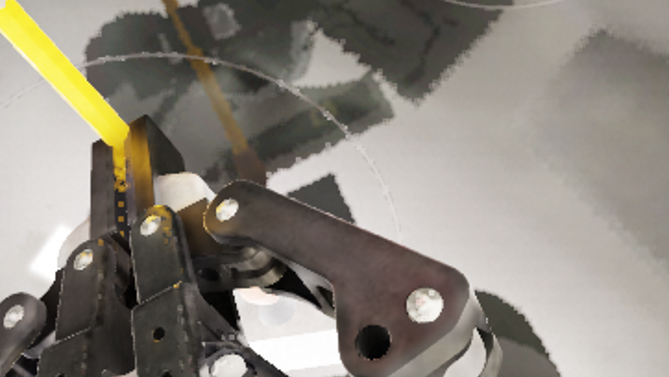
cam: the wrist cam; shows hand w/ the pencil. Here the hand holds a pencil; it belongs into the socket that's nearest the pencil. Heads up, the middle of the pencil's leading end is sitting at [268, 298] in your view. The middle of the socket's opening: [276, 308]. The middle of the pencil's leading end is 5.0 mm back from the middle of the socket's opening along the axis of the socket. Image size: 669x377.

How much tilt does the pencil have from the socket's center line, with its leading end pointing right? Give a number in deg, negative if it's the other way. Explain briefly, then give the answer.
Leading end at [268, 298]
50 mm back along its center line: [204, 229]
If it were straight, that would be at [209, 247]
The difference has a component of 6.4 px left
At about 2.88 px/mm, that's 6.4 / 2.88 = 2.2 mm
Its tail end leans asin(2.2 / 50) = 3° that way, so its leading end points right
Final answer: 3
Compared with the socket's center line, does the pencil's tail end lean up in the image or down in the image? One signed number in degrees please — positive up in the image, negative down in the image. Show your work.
Leading end at [268, 298]
50 mm back along its center line: [204, 229]
If it were straight, that would be at [209, 247]
The difference has a component of 19.5 px up in the image
At about 2.94 px/mm, that's 19.5 / 2.94 = 6.6 mm
Its tail end leans asin(6.6 / 50) = 8° that way, so its leading end points down in the image
Final answer: 8
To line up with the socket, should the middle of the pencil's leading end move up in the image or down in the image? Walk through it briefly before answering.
Leading end at [268, 298], socket at [276, 308]
Gap along the axis ≈ 5.0 mm
Pushed straight in, it lands at [273, 303]
Its miss has a component of 6.0 px up in the image
Scale that way ≈ 2.66 px/mm
Offset = 6.0 / 2.66 = 2.3 mm
Final answer: down
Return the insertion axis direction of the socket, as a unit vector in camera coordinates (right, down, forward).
[0.39, 0.55, 0.74]
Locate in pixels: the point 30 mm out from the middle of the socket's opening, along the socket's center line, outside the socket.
[244, 281]
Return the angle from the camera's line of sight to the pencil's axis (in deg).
36
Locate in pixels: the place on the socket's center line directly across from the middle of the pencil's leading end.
[271, 304]
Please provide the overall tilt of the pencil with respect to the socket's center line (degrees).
8
